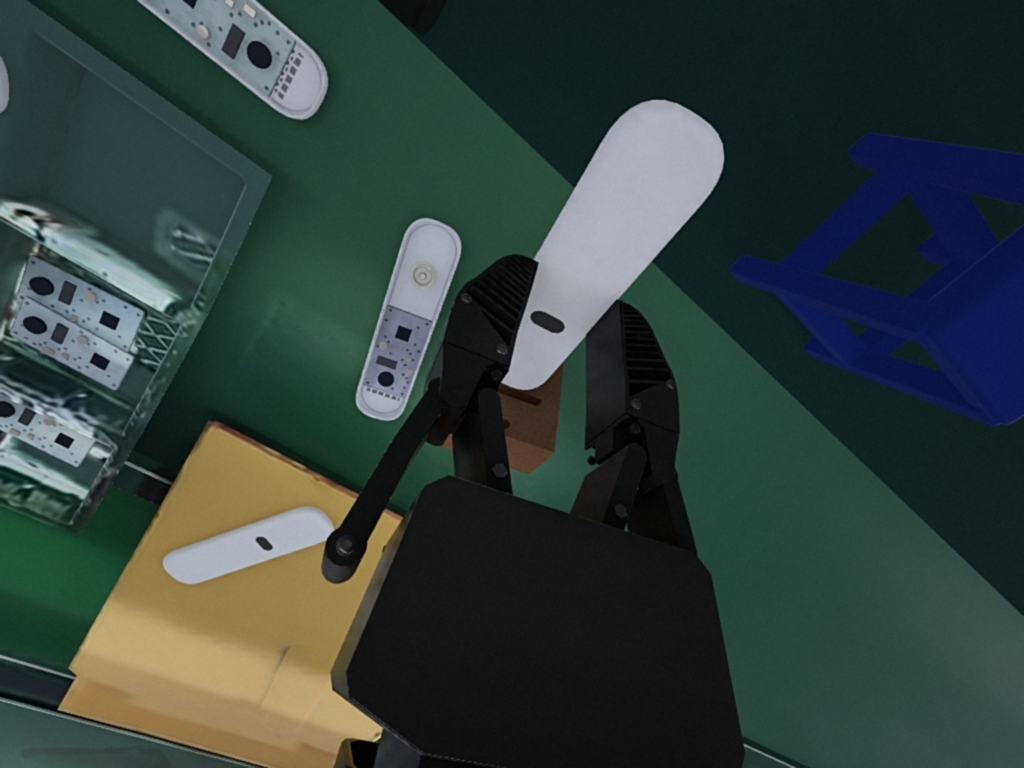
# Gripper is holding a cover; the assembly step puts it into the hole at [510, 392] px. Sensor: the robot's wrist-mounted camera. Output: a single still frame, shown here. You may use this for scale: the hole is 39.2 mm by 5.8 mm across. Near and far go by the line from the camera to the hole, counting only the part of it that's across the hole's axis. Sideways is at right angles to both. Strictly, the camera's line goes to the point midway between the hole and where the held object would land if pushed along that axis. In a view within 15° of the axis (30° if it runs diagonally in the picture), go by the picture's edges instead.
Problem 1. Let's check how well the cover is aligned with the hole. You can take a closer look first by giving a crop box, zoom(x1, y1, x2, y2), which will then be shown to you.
zoom(390, 190, 700, 500)
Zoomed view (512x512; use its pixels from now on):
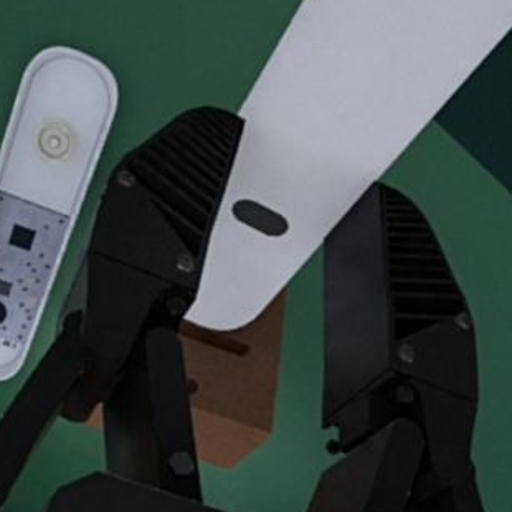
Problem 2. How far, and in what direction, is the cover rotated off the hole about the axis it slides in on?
6 degrees clockwise
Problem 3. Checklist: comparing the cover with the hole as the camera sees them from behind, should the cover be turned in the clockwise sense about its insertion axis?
No
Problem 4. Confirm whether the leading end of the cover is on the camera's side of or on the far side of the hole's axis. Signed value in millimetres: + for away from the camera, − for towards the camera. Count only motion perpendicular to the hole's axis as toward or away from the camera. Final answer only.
0.1
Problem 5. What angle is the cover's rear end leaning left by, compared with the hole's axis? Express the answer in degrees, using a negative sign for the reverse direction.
0
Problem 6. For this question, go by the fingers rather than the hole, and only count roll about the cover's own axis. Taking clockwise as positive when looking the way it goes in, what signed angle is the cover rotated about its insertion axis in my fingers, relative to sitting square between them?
6°
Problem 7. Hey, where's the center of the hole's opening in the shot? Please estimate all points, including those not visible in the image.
(199, 334)
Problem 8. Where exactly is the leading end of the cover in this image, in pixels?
(186, 316)
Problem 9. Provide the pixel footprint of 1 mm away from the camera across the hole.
2.3
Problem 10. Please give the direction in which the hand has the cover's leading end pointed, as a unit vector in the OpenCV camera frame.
[-0.38, 0.49, 0.79]
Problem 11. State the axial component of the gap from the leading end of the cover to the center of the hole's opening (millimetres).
3.9
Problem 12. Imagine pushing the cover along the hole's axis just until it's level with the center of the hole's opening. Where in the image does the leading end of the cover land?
(182, 321)
